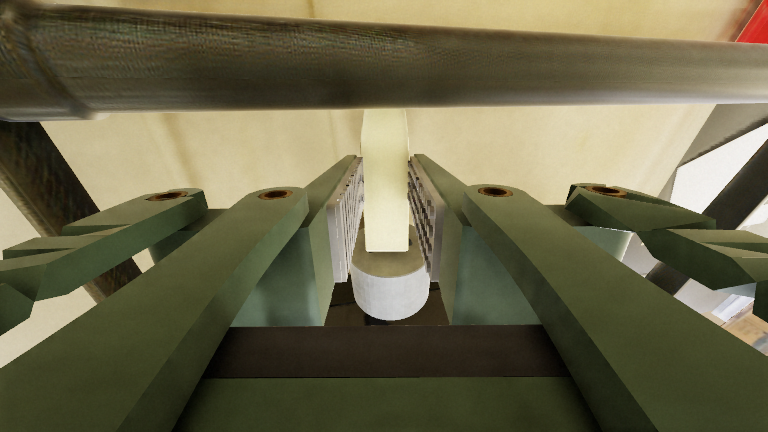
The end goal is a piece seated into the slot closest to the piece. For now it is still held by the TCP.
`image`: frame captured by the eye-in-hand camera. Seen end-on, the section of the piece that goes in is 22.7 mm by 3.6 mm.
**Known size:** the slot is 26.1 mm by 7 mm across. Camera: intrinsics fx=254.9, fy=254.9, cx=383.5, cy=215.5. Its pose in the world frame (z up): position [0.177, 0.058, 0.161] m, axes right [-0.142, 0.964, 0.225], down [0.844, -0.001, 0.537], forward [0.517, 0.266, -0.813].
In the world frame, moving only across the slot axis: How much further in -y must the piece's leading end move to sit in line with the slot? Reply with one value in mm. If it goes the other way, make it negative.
-3.3
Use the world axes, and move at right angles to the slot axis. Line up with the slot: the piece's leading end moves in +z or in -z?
-z
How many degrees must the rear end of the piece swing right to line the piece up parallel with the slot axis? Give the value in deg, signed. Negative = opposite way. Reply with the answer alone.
-1
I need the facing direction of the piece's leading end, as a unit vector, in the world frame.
[0.96, 0.11, 0.25]
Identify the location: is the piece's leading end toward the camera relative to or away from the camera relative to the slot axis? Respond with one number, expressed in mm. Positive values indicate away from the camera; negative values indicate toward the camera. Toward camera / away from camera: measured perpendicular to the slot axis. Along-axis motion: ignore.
-8.2
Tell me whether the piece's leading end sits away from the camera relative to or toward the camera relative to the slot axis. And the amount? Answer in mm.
Toward, 8.2 mm
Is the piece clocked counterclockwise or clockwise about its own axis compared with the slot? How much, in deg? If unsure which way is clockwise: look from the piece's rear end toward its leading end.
Clockwise, 14°
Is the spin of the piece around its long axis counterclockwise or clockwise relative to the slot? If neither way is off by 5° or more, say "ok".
Clockwise
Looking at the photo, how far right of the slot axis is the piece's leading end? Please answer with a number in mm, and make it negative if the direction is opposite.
-1.6
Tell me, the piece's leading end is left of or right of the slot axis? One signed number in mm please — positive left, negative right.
1.6
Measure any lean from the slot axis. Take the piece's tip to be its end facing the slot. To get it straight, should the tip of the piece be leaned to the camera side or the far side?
Lean it 15° to the far side.
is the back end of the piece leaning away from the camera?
yes
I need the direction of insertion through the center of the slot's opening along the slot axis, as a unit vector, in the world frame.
[0.98, 0.18, 0.00]
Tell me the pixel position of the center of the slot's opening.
[389, 245]
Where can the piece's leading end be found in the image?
[386, 250]
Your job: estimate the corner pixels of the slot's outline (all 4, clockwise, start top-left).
[366, 245], [409, 237], [413, 245], [368, 253]
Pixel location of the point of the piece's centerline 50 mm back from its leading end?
[385, 155]
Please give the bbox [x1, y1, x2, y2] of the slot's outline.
[366, 237, 413, 253]
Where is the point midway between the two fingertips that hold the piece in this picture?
[385, 180]
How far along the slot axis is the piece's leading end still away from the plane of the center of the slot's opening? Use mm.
3.3 mm
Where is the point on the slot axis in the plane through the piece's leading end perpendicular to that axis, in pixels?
[389, 240]
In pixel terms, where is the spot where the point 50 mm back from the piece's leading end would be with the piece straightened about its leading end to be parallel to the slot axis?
[383, 162]
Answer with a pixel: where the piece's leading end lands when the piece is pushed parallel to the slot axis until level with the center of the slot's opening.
[387, 255]
